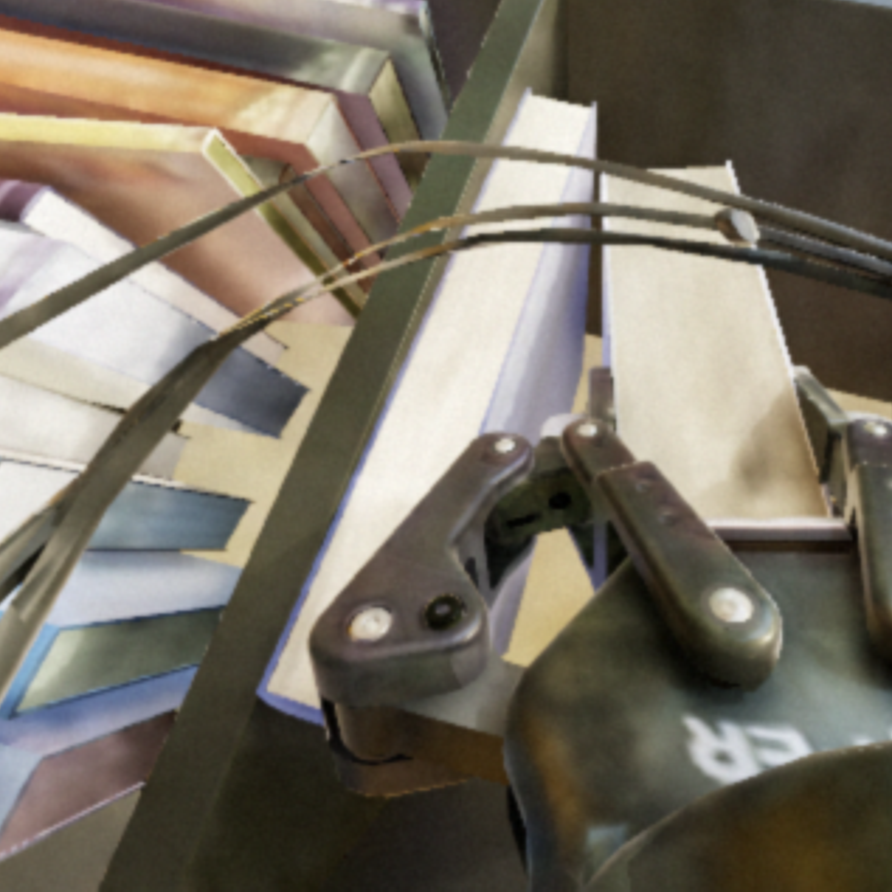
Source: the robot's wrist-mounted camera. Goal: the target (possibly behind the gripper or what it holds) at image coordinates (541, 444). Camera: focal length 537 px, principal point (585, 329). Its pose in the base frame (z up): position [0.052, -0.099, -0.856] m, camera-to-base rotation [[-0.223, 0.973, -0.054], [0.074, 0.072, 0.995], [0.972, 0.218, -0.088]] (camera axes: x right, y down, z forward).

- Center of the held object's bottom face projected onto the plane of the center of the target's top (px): (526, 486)
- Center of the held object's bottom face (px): (609, 507)
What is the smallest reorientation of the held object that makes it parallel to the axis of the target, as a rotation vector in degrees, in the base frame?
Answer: [3, 15, 0]
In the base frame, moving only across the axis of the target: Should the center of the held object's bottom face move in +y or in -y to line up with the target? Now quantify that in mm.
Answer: Hard to tell from this view: somewhere between 2.0 mm +y and 30.0 mm +y. A closer look or another angle would help.
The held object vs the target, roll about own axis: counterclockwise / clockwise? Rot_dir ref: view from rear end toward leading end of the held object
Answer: Clockwise
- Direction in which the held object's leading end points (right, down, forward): [-1.00, 0.03, 0.02]
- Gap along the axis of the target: 39.9 mm
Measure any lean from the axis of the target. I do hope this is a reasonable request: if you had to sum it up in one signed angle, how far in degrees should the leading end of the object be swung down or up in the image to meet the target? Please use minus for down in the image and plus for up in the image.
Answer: +15°
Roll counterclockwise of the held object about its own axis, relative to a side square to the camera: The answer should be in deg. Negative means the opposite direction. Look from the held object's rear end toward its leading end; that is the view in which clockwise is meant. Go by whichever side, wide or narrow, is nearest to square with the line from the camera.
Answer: -19
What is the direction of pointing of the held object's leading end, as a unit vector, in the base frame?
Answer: [0.25, -0.06, -0.97]
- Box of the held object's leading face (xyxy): [601, 161, 636, 836]
